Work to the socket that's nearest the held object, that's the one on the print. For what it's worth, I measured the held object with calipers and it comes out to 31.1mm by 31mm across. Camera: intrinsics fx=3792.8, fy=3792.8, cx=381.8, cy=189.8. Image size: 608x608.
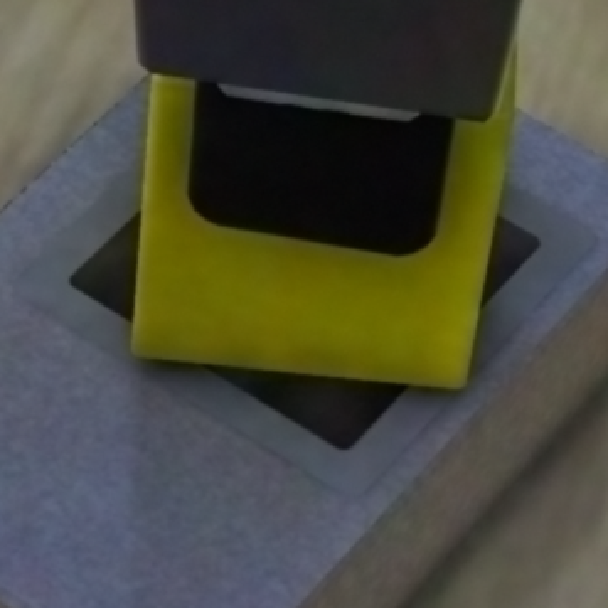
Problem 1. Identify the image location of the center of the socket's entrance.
[307, 261]

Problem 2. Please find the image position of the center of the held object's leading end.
[309, 245]

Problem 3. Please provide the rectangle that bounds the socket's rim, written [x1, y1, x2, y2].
[64, 84, 544, 453]

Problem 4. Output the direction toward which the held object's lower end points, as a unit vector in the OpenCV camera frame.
[-0.10, 0.66, 0.75]

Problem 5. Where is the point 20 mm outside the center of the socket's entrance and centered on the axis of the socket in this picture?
[318, 119]

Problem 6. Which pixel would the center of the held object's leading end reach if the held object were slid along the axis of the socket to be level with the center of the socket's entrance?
[308, 255]

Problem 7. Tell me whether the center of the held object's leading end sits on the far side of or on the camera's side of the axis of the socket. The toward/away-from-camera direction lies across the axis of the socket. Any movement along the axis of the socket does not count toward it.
far side

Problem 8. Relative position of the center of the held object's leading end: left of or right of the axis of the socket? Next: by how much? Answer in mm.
0.1 mm right

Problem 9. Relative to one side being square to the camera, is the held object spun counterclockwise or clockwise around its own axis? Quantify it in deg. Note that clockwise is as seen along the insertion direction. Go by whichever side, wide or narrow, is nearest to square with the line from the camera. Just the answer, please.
2° counterclockwise

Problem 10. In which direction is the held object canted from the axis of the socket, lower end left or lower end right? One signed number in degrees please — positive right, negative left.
-2

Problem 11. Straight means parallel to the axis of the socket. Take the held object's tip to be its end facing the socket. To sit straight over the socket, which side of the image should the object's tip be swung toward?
Right

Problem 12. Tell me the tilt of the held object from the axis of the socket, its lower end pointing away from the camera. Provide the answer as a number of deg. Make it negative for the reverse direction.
0

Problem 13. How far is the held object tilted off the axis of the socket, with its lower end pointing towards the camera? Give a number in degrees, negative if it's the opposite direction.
0

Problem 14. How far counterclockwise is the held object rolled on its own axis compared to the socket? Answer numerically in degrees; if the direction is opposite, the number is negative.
32

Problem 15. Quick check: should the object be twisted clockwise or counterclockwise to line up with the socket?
clockwise
